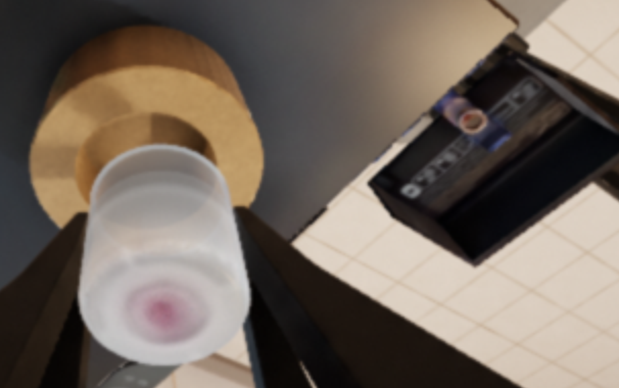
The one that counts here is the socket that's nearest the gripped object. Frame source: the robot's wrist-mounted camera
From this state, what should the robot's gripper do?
Tilt the gripped object's rear end 4.0 deg farther from the camera, pivoting on its leading end. Shift the gripped object 0.32 cm left. Then slide it straight in.
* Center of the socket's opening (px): (146, 174)
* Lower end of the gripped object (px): (159, 205)
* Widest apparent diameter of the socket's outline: 142 px
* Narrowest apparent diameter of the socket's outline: 116 px
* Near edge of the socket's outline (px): (142, 111)
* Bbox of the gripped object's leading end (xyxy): [90, 143, 229, 259]
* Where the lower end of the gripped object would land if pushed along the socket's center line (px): (157, 175)
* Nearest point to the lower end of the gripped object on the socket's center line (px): (147, 204)
